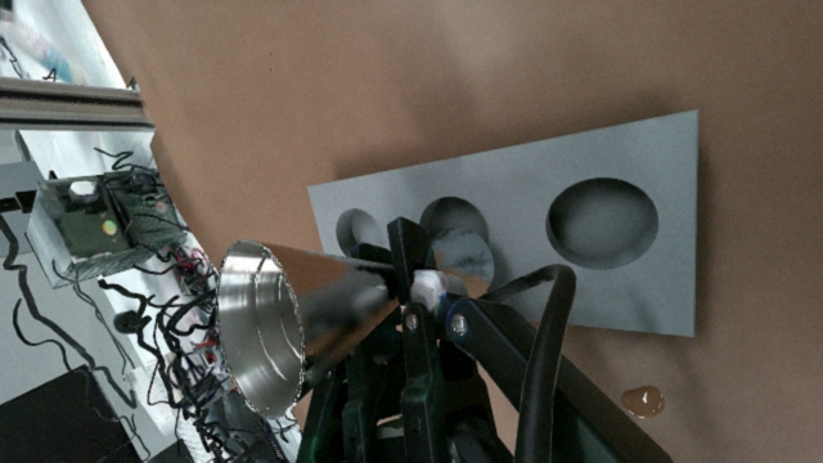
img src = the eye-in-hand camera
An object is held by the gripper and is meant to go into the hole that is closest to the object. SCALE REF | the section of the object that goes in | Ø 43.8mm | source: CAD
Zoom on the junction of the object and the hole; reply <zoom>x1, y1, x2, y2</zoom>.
<zoom>200, 83, 580, 463</zoom>
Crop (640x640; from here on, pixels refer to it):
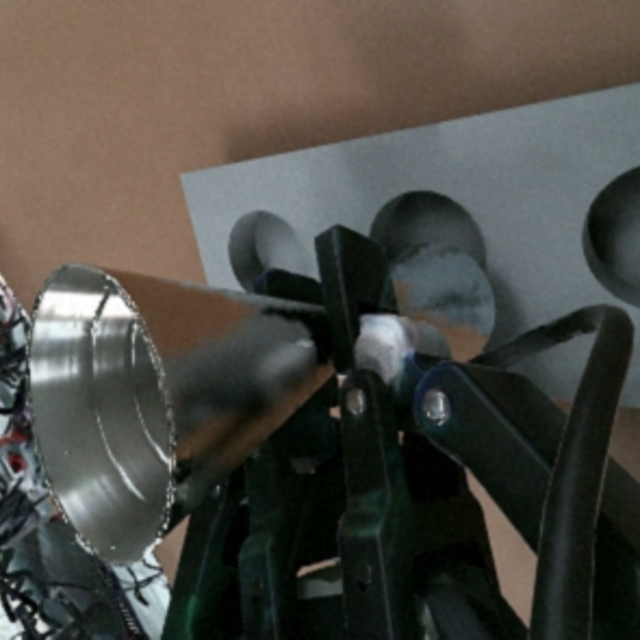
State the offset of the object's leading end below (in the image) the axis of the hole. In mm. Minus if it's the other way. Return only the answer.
14.5
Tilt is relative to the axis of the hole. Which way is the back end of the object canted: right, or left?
It's canted left.
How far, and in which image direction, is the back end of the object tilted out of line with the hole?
8.1° to the left
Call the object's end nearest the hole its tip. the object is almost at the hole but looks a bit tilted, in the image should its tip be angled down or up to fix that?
its tip should be angled up.
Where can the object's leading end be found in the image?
(434, 304)
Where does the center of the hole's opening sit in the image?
(423, 252)
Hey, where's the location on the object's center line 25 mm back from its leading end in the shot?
(396, 316)
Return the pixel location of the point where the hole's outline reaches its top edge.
(426, 190)
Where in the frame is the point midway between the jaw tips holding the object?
(324, 261)
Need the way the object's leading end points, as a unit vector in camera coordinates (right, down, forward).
[0.60, -0.05, 0.80]
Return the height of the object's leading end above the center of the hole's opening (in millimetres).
11.0
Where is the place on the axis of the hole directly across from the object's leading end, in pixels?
(411, 261)
